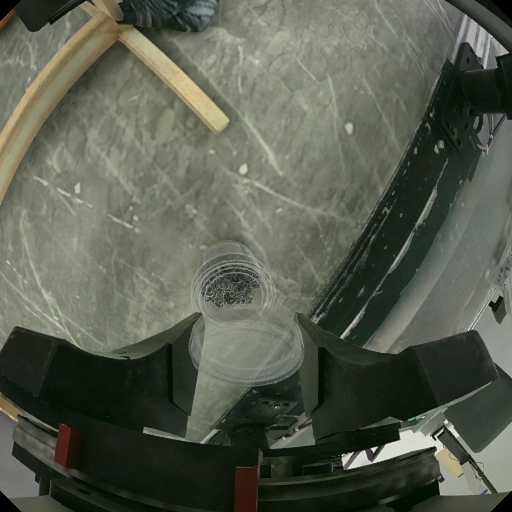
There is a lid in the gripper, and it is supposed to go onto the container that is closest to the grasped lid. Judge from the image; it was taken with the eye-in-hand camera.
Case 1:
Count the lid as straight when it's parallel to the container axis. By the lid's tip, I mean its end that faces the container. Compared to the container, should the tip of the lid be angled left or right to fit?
Left.

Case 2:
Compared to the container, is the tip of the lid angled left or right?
Right.

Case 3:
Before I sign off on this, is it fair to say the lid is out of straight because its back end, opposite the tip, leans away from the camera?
Yes
